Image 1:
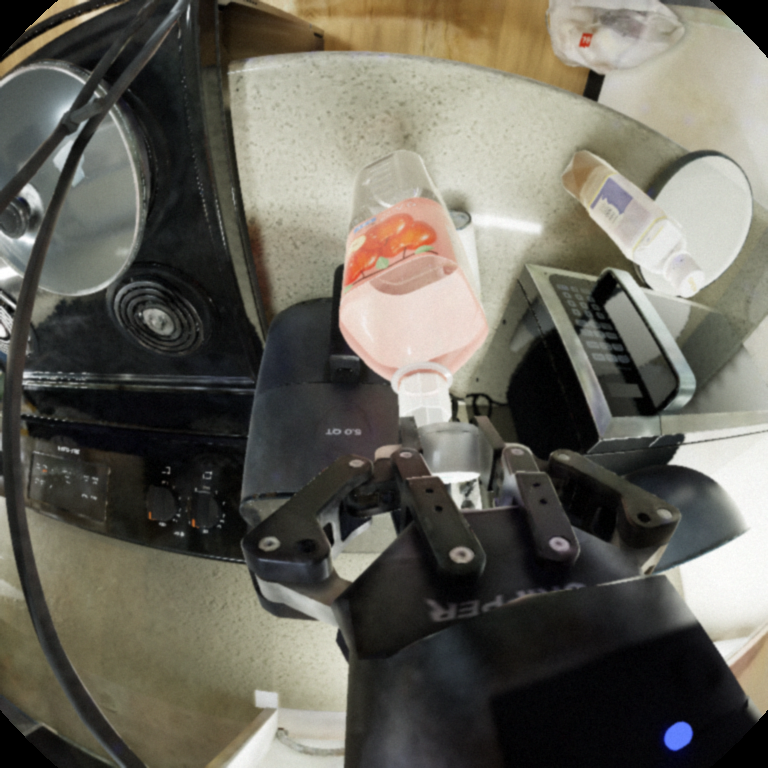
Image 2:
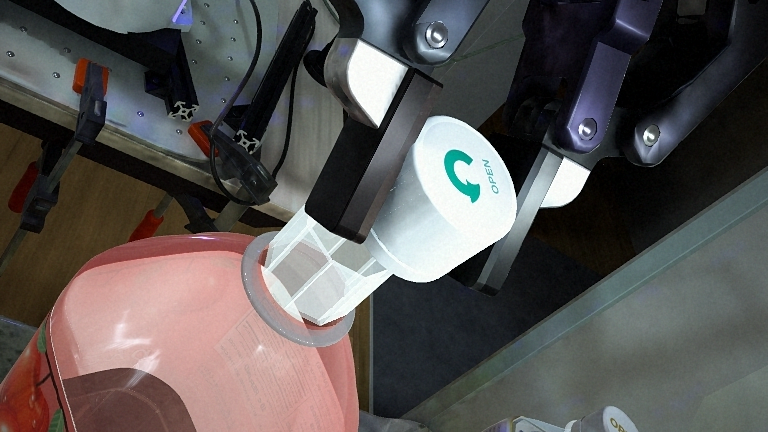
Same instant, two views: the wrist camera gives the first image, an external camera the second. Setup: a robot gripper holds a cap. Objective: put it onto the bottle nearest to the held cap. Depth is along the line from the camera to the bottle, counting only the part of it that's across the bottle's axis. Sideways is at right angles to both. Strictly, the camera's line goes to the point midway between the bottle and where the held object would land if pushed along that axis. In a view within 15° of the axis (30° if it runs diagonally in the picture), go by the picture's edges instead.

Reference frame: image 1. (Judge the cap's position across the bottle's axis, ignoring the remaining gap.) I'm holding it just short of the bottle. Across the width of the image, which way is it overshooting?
To the right.

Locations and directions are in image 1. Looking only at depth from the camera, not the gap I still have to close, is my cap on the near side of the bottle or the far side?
It's on the near side.

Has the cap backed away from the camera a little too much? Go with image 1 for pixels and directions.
No

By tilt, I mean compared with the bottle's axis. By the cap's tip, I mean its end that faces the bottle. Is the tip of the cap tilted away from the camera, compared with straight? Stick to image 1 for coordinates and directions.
No

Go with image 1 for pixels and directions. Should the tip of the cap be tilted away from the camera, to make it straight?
Yes

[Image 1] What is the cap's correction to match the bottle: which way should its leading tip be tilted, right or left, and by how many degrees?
Left, 3 degrees

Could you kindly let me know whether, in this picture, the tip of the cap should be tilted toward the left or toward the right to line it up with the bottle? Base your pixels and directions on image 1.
The tip should be tilted toward the left.
